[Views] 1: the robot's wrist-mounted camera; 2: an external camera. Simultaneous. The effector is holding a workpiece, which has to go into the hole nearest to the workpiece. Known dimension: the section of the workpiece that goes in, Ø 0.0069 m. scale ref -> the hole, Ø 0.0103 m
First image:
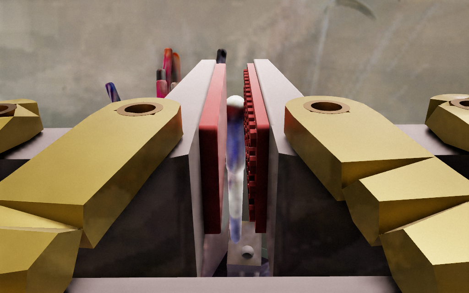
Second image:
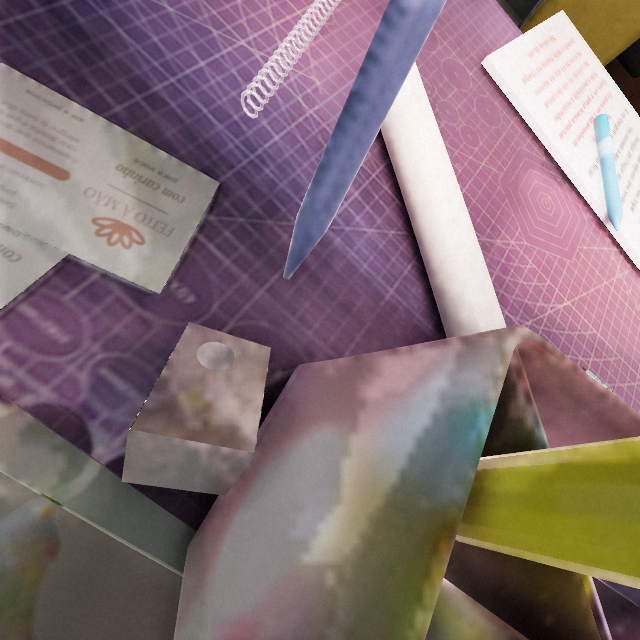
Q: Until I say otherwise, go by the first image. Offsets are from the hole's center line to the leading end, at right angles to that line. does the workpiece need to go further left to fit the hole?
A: no

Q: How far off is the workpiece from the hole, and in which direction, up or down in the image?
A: 1.8 mm down
